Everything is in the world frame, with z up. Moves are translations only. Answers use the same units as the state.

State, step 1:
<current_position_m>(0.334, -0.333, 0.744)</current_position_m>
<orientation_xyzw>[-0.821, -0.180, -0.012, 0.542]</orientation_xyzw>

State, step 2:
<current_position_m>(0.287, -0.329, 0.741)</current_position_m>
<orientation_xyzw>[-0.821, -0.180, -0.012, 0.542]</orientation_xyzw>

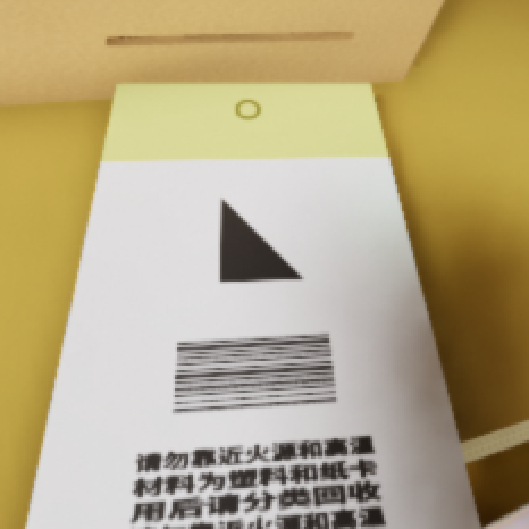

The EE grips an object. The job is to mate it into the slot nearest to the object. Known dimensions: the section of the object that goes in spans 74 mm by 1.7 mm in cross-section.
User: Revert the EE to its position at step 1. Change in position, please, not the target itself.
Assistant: (0.047, -0.004, 0.003)

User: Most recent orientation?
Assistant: [-0.821, -0.180, -0.012, 0.542]

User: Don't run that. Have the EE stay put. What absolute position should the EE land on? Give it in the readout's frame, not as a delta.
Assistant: (0.287, -0.329, 0.741)
